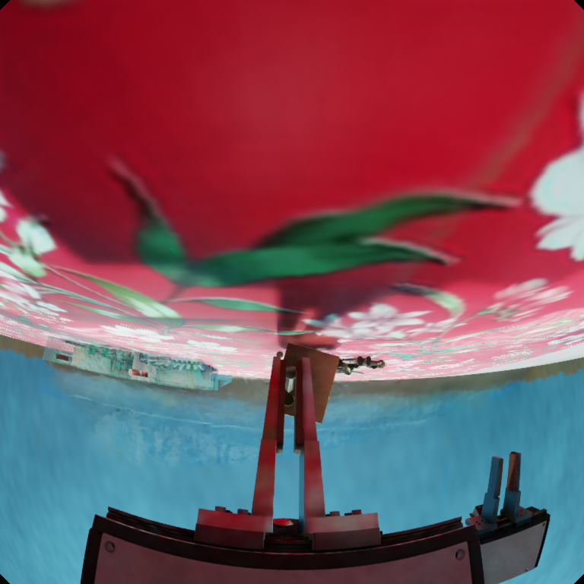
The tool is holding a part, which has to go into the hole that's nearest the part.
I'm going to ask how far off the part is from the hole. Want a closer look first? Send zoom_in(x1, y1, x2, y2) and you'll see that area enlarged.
zoom_in(240, 350, 340, 450)
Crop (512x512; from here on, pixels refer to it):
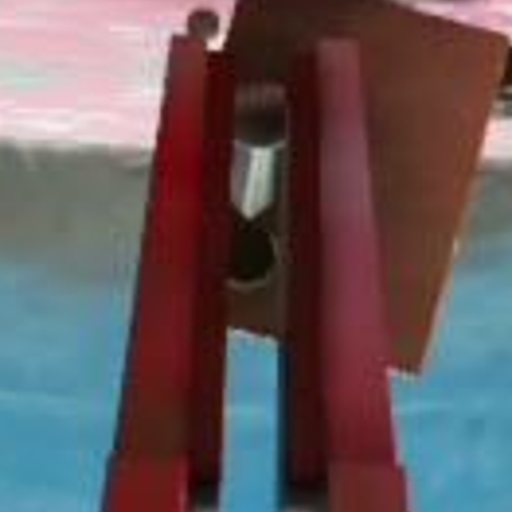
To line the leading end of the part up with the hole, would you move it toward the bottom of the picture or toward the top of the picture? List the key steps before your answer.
Leading end at (248, 216), hole at (245, 257)
Gap along the axis ≈ 0.5 mm
Pushed straight in, it lands at (248, 216)
Its miss has a component of 40.4 px toward the top of the picture
Scale that way ≈ 8.36 px/mm
Offset = 40.4 / 8.36 = 4.8 mm
Answer: Down
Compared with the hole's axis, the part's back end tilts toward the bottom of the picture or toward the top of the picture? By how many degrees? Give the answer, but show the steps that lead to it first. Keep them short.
Leading end at (248, 216)
20 mm back along its center line: (257, 133)
If it were straight, that would be at (250, 217)
The difference has a component of 84.1 px toward the top of the picture
At about 9.43 px/mm, that's 84.1 / 9.43 = 8.9 mm
Its back end leans asin(8.9 / 20) = 26° that way, so its leading end points toward the bottom of the picture
Answer: Up, 26°
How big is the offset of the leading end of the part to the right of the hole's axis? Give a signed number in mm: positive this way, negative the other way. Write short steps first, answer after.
Leading end at (248, 216), hole at (245, 257)
Gap along the axis ≈ 0.5 mm
Pushed straight in, it lands at (248, 216)
Its miss has a component of 2.9 px to the right
Scale that way ≈ 8.62 px/mm
Offset = 2.9 / 8.62 = 0.3 mm
Answer: 0.3
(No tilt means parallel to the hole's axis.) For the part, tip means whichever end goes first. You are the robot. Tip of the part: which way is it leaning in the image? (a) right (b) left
b
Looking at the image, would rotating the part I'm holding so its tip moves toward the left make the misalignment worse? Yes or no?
Yes
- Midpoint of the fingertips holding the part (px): (259, 90)
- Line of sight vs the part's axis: 26°
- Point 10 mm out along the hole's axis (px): (246, 259)
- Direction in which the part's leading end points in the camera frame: [-0.05, 0.73, 0.68]
